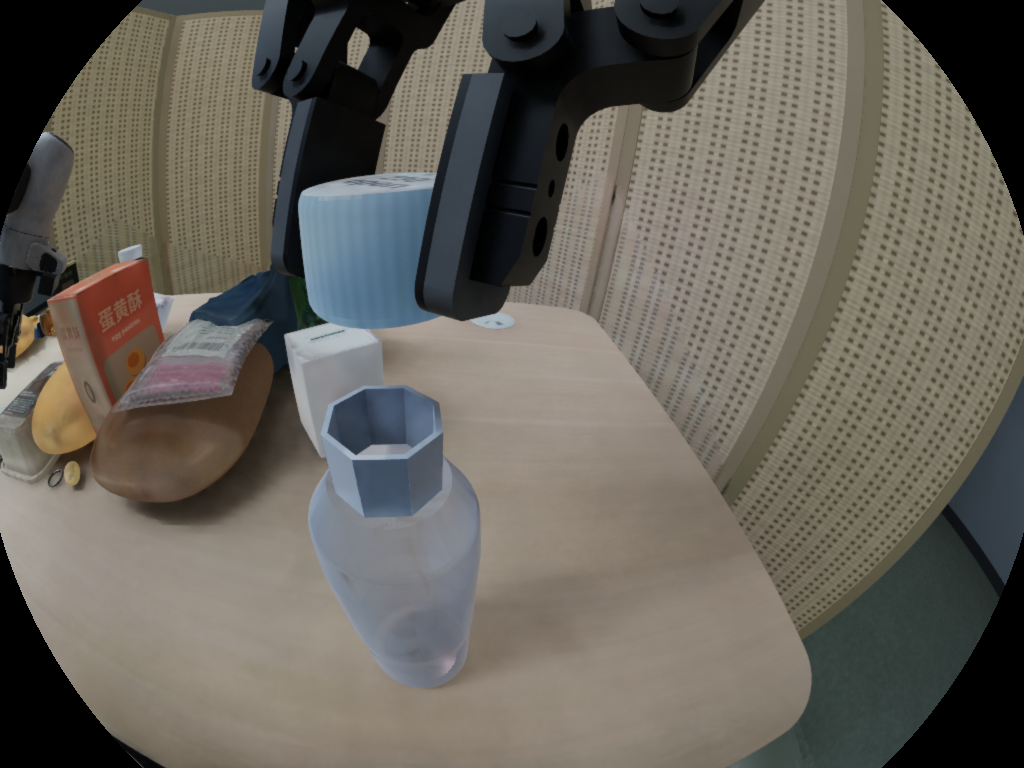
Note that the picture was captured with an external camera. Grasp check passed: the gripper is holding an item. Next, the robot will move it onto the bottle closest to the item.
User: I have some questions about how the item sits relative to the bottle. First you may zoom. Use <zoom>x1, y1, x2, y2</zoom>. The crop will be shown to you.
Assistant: <zoom>150, 120, 580, 550</zoom>
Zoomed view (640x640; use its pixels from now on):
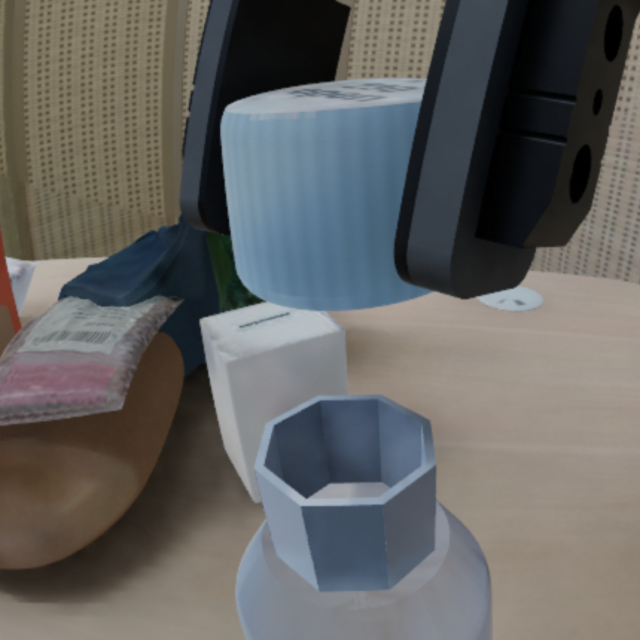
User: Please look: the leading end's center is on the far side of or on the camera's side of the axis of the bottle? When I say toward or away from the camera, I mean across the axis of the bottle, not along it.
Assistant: Far side
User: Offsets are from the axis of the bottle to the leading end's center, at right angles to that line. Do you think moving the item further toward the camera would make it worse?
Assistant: No
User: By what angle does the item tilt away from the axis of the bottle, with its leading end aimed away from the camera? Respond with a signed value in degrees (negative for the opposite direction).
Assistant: +5
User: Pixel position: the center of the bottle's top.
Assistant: (345, 443)
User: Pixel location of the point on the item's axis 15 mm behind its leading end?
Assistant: (352, 145)
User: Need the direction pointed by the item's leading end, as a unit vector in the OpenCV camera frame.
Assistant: [-0.08, 0.78, 0.61]
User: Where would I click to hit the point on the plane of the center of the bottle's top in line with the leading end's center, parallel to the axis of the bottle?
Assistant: (362, 413)
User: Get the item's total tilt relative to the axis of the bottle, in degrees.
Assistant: 7
